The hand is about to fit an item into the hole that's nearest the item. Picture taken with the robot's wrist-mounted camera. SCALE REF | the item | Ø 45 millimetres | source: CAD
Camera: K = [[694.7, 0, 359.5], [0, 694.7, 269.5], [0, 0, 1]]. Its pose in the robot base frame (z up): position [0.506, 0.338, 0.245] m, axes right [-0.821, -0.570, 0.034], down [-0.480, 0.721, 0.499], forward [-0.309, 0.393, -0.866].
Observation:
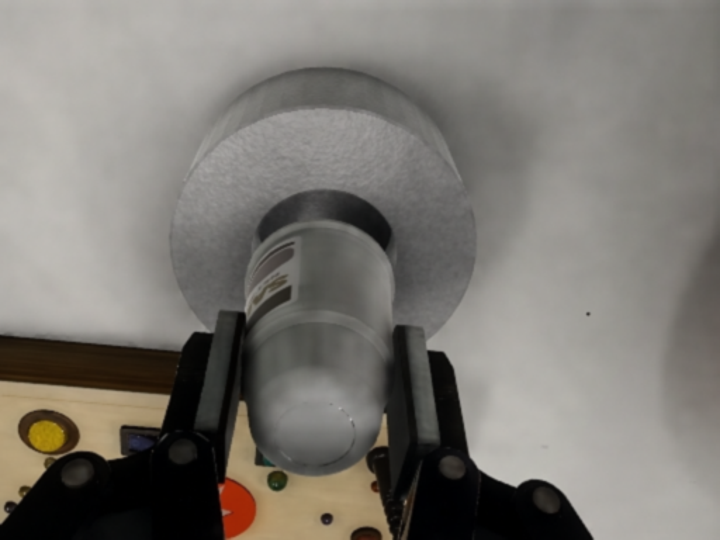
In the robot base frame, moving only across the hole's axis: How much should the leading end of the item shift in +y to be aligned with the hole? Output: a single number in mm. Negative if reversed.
-2.3
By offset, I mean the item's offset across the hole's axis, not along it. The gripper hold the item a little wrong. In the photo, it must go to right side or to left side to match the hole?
Right side
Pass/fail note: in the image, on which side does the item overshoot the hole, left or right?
Left
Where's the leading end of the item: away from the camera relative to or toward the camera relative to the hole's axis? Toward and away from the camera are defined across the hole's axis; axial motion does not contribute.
Away
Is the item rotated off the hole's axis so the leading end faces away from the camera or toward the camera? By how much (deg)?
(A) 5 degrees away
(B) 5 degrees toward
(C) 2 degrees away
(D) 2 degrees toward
A
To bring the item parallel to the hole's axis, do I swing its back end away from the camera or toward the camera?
Away
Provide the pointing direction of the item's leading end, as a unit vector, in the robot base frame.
[-0.04, 0.08, -1.00]
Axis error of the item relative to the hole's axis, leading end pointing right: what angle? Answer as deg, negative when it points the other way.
-1
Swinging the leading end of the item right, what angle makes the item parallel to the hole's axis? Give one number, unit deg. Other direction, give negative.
1
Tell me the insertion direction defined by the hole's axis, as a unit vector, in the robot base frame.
[0.00, 0.00, -1.00]
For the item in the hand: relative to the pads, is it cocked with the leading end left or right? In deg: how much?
Right, 1 degree
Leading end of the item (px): (320, 287)
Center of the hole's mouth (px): (324, 256)
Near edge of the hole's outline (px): (326, 188)
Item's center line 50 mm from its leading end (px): (319, 381)
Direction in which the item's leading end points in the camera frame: [-0.05, -0.42, 0.90]
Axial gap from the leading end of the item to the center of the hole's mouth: 16.0 mm
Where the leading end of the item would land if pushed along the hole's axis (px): (320, 261)
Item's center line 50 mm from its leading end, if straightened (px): (316, 395)
